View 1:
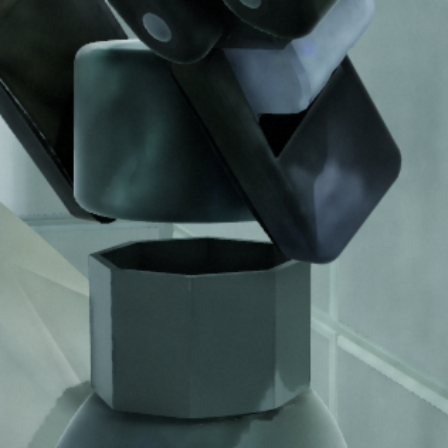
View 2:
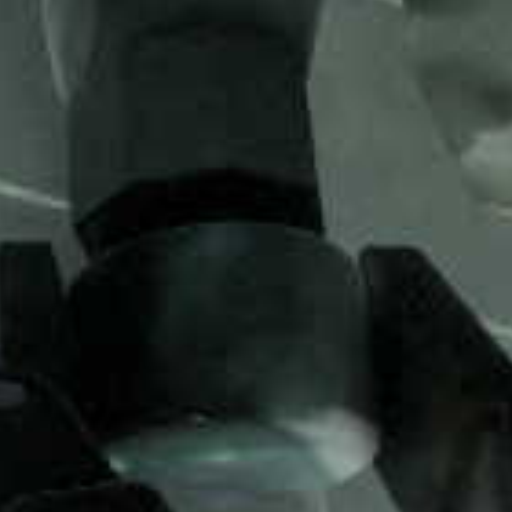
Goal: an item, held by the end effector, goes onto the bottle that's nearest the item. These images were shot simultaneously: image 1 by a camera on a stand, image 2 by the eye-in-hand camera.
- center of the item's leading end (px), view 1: (202, 207)
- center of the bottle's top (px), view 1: (198, 254)
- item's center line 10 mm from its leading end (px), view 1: (203, 137)
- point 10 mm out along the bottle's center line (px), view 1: (198, 185)
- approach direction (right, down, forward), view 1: [-0.01, 0.98, 0.18]
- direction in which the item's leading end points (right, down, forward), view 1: [-0.02, 0.99, 0.17]
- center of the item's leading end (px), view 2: (207, 285)
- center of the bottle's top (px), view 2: (200, 233)
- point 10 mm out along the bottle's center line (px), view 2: (206, 306)
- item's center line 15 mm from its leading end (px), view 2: (217, 400)
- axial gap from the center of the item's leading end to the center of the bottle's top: 6.6 mm
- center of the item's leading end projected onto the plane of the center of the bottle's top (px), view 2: (203, 238)
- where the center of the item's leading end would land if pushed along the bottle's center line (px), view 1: (203, 253)
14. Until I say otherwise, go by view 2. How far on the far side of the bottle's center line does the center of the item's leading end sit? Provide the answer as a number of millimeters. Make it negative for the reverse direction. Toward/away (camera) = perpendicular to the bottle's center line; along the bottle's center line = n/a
1.5
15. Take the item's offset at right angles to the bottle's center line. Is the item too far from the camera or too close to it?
Too far from the camera, by 1.5 mm.
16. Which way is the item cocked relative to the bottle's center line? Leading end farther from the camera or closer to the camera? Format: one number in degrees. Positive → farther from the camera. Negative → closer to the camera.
-1
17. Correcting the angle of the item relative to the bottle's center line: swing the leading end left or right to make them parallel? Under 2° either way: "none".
none
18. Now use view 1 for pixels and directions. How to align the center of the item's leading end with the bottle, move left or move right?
left
